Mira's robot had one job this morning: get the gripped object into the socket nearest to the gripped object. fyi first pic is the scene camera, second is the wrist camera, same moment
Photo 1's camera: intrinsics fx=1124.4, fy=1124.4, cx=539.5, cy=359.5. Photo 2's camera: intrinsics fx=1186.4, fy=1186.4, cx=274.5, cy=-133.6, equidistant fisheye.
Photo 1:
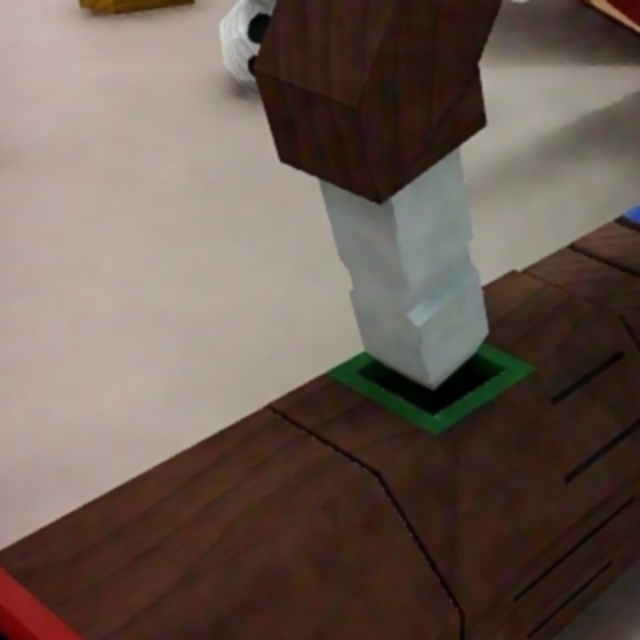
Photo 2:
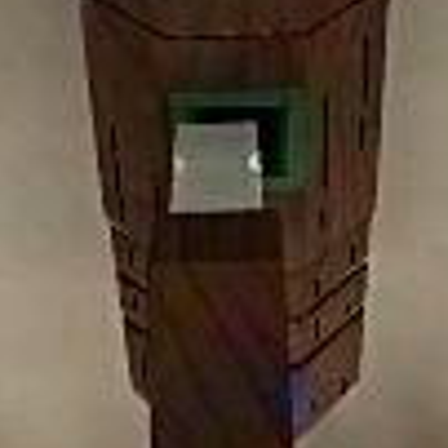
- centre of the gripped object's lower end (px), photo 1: [430, 359]
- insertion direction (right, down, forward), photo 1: [-0.05, 0.83, 0.55]
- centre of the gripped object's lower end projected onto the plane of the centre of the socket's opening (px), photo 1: [430, 390]
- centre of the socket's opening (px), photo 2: [239, 143]
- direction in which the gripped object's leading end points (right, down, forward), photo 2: [-0.04, -0.24, 0.97]
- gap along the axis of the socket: 5 mm
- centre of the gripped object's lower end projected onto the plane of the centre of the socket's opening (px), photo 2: [217, 126]
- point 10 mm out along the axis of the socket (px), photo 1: [431, 309]
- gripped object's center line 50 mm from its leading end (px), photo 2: [219, 343]
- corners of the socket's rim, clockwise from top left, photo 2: [192, 110], [283, 107], [283, 174], [196, 177]
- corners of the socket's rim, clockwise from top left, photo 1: [359, 372], [429, 332], [502, 369], [433, 412]
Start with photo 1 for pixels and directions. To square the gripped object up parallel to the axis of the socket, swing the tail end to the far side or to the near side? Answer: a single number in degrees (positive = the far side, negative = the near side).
10
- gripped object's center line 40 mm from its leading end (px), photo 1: [374, 98]
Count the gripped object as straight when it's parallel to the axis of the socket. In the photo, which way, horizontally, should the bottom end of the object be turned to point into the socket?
Left
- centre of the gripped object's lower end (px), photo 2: [218, 147]
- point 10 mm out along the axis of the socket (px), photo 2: [241, 185]
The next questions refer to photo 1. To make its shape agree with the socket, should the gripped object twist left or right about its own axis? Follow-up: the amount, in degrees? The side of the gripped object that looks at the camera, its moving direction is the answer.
left, 1°
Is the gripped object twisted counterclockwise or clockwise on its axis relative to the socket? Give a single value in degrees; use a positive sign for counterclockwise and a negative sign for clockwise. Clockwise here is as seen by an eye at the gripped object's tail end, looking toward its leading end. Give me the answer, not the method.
1
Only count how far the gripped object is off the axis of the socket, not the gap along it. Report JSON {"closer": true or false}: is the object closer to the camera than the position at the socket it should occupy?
{"closer": true}
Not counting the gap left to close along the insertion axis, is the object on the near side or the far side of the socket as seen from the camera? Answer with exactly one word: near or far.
near
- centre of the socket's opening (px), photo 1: [431, 370]
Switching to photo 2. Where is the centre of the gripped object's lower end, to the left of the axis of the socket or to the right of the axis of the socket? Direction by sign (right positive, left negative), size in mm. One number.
-3
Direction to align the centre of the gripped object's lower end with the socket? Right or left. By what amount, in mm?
right, 3 mm
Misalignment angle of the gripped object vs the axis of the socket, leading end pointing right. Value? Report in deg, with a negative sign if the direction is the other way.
1
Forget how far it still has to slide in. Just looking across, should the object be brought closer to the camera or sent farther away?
farther away
